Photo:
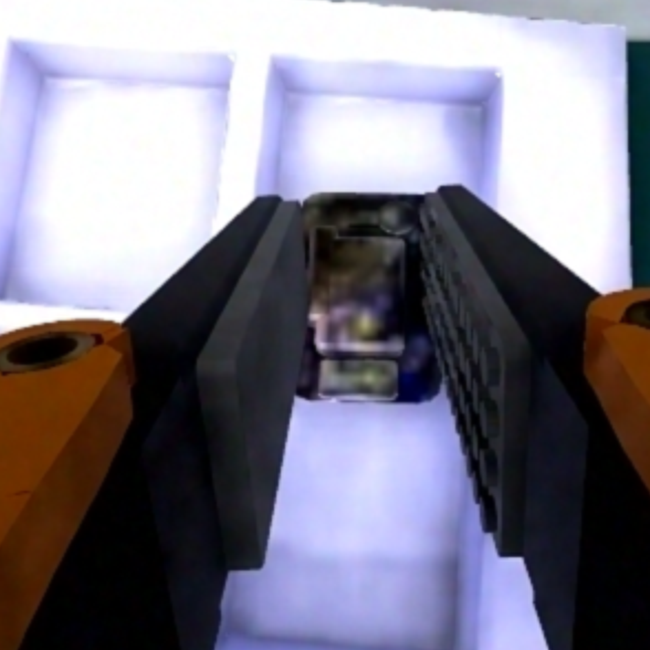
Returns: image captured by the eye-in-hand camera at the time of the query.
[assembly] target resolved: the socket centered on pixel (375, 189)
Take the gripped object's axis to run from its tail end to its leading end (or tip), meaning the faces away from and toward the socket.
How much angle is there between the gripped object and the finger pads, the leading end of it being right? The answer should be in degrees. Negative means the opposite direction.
0
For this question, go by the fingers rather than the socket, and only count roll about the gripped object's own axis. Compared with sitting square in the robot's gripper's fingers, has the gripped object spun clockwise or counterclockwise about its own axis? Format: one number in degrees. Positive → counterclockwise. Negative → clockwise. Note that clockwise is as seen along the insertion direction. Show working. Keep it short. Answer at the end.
Across its leading end, its midline runs from (294, 292) to (440, 295)
Square in the fingers, that would run from (294, 297) to (440, 290)
So it's rolled about 5° clockwise
Answer: -5
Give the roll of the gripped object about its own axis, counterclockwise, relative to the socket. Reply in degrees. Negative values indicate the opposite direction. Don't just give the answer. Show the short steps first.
Across its leading end, its midline runs from (294, 292) to (440, 295)
Matched to the socket, that would run from (295, 288) to (440, 299)
So it's rolled about 3° counterclockwise
Answer: 3
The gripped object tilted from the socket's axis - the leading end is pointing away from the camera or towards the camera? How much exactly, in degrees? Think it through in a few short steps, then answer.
Leading end at (367, 294)
10 mm back along its center line: (366, 272)
If it were straight, that would be at (367, 281)
The difference has a component of 9.0 px away from the camera
At about 5.9 px/mm, that's 9.0 / 5.9 = 1.5 mm
Its tail end leans asin(1.5 / 10) = 9° that way, so its leading end points towards the camera
Answer: 9° towards
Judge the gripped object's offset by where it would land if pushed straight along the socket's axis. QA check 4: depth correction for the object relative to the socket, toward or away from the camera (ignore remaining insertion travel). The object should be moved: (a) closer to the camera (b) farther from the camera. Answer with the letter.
b
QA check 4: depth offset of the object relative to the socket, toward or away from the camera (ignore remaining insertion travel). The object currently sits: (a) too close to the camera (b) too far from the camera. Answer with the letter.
a
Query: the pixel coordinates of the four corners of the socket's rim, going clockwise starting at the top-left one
(269, 51), (504, 66), (491, 341), (238, 321)
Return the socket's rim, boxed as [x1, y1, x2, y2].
[238, 51, 504, 341]
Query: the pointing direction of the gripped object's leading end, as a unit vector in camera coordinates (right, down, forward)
[0.03, 0.33, 0.94]
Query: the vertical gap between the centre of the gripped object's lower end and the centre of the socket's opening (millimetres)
5.4
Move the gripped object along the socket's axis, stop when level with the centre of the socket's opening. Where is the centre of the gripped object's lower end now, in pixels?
(367, 299)
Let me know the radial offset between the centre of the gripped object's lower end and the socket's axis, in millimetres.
21.8
